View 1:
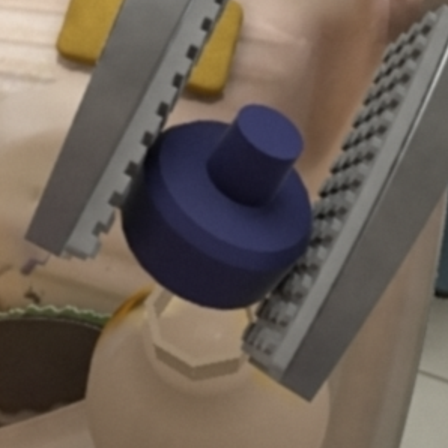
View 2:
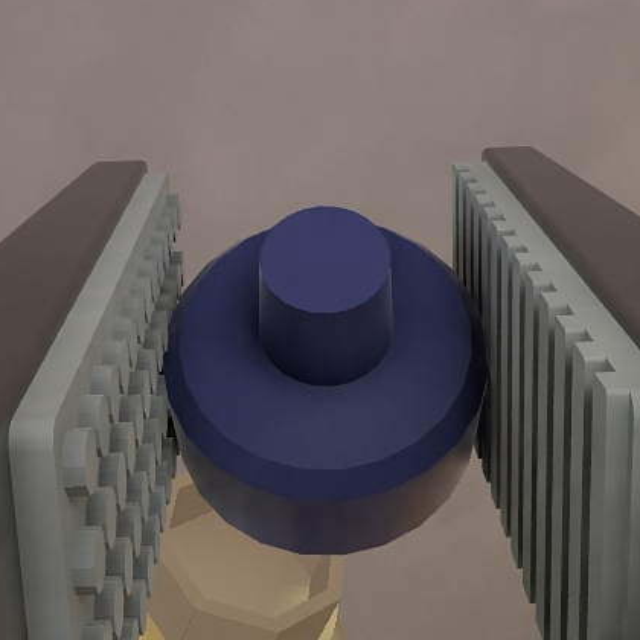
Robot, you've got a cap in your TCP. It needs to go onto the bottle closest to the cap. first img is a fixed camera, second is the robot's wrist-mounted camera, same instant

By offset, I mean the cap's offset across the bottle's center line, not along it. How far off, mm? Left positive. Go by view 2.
-1 mm
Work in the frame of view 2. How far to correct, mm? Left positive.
1 mm
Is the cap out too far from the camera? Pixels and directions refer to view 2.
No
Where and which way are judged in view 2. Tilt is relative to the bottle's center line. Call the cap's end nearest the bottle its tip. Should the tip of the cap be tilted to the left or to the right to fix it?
The tip should be tilted to the left.
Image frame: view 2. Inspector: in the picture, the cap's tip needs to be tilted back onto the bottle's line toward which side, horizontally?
Left
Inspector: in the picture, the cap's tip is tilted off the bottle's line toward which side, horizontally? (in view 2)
Right
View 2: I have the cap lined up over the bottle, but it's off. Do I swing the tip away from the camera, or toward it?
Toward the camera.
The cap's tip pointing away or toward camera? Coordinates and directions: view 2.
away
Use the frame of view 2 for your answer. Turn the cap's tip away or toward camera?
toward
